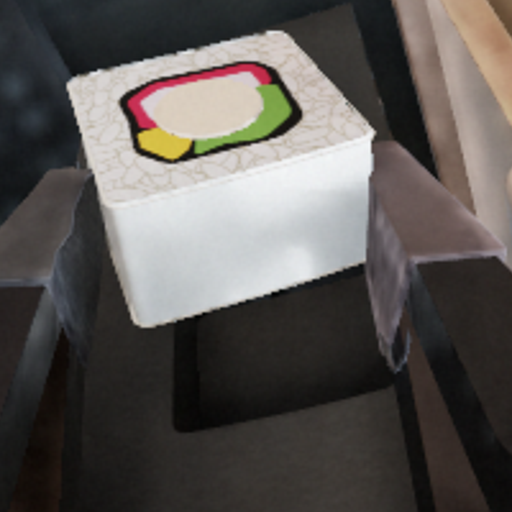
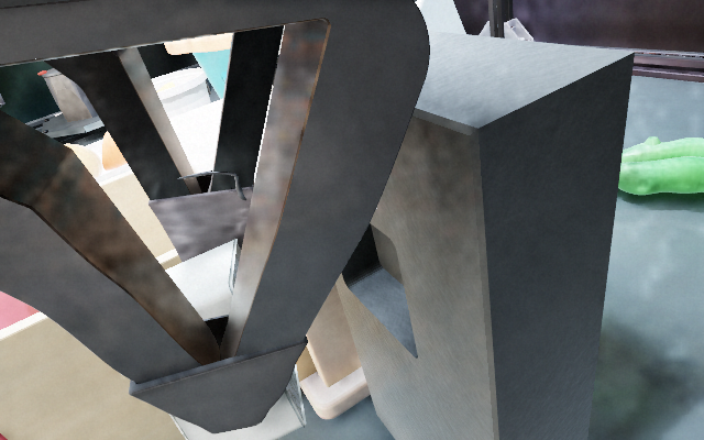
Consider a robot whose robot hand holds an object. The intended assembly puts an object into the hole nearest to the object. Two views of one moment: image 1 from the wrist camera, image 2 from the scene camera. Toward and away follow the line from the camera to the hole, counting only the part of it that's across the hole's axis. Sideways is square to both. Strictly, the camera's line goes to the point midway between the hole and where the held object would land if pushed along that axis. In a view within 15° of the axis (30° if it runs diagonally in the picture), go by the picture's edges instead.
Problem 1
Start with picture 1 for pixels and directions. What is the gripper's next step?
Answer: Tilt the object's rear end 13 degrees to the left, pivoting on its leading end. Roll it 17 degrees clockwise, as seen from its rear end. Then guide it straight in.
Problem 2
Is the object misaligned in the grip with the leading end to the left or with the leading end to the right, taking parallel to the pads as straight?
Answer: Right
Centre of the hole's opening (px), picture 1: [275, 326]
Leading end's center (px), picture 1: [225, 223]
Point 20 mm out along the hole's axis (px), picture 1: [239, 254]
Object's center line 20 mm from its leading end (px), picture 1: [209, 117]
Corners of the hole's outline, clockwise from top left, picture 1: [173, 275], [363, 226], [400, 384], [172, 435]
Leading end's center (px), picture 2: [268, 321]
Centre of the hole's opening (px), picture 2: [364, 268]
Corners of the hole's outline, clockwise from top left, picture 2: [313, 180], [394, 241], [419, 362], [345, 285]
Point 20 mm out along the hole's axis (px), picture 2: [296, 306]
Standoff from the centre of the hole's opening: 27.4 mm
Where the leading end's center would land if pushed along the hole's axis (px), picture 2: [364, 268]
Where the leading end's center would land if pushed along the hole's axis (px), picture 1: [275, 326]
